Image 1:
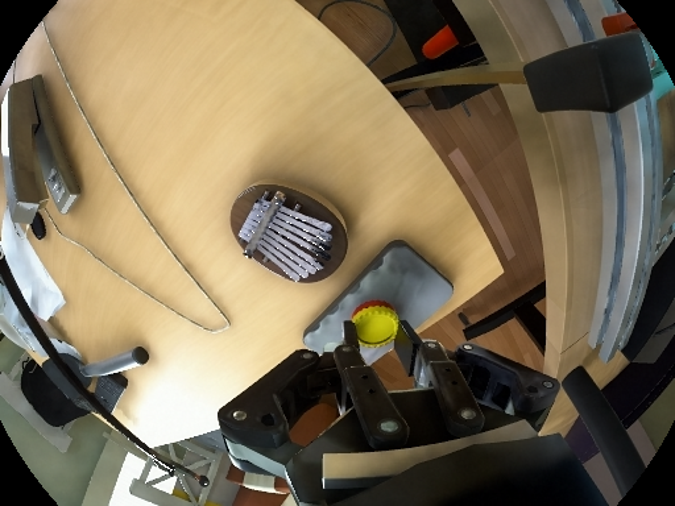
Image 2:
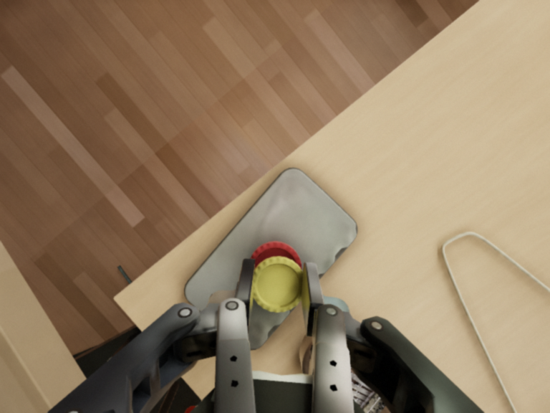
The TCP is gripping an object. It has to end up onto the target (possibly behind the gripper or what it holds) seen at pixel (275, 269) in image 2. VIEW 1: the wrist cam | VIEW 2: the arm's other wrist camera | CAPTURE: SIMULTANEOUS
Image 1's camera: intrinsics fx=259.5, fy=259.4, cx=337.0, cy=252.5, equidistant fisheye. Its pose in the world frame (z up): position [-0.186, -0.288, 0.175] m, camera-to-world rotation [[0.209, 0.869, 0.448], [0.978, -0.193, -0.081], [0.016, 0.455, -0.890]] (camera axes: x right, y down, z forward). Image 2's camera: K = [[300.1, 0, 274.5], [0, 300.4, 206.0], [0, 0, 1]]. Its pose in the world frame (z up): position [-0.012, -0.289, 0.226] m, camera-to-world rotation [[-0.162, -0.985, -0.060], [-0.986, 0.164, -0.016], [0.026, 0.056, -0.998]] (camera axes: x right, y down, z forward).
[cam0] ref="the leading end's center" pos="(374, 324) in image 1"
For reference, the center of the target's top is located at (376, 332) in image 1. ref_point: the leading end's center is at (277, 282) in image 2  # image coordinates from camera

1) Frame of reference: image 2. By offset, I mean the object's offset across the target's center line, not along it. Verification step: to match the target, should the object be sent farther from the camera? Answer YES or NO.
NO
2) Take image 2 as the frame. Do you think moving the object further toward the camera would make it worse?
No
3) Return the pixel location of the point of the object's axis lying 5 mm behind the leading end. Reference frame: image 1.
(375, 329)
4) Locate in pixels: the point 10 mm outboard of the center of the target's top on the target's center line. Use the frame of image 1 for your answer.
(378, 342)
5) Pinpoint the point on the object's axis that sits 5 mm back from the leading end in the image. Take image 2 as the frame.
(278, 285)
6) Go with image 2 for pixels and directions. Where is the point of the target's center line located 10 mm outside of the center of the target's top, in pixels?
(275, 274)
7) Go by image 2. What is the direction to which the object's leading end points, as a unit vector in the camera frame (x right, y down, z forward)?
[-0.02, -0.07, 1.00]
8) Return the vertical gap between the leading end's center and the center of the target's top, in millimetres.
0.3
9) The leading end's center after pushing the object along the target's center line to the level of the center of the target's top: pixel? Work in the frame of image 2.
(277, 282)
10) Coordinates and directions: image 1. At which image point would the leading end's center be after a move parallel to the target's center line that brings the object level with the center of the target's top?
(374, 324)
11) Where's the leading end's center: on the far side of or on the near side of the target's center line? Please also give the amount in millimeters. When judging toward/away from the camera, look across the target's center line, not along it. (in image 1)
7.9 mm to the near side
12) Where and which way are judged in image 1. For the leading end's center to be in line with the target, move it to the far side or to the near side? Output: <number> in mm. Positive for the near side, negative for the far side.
-7.9
